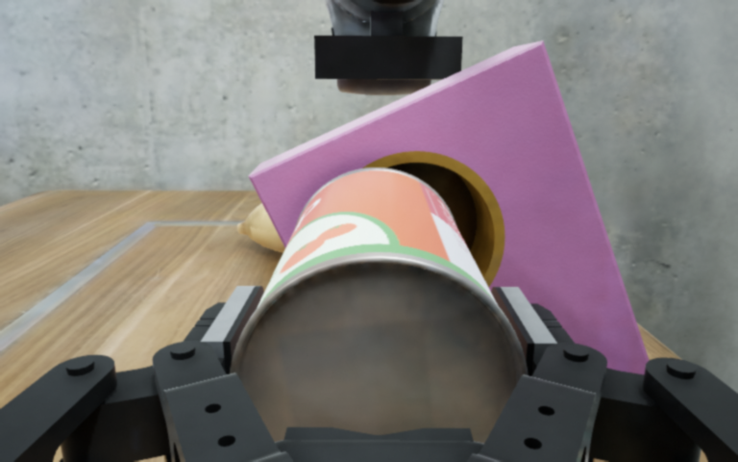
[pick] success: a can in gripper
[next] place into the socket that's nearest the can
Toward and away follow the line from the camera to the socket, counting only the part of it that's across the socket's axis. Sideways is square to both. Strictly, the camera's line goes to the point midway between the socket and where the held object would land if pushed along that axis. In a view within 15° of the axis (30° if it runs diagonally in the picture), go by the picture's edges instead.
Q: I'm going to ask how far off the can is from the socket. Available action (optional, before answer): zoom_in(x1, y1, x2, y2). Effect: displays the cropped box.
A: zoom_in(170, 62, 570, 462)
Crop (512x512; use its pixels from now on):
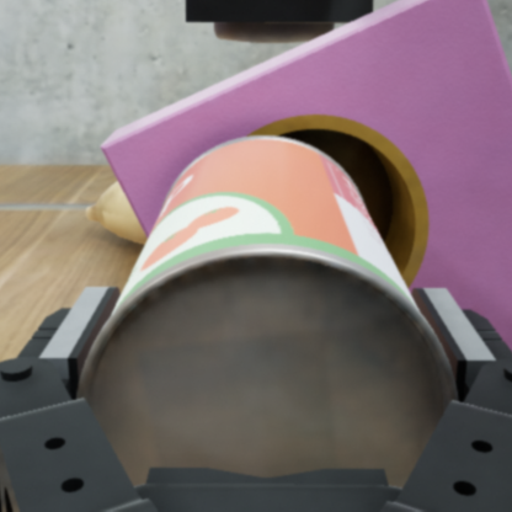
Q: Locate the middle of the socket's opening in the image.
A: [312, 233]
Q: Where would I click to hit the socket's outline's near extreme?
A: [276, 136]
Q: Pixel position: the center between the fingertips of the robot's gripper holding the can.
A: [265, 328]
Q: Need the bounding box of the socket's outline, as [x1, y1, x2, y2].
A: [207, 129, 414, 329]
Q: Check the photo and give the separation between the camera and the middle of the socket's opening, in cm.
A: 22.2 cm
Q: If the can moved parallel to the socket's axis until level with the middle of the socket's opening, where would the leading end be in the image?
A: [262, 235]
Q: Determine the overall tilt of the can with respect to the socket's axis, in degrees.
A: 4°
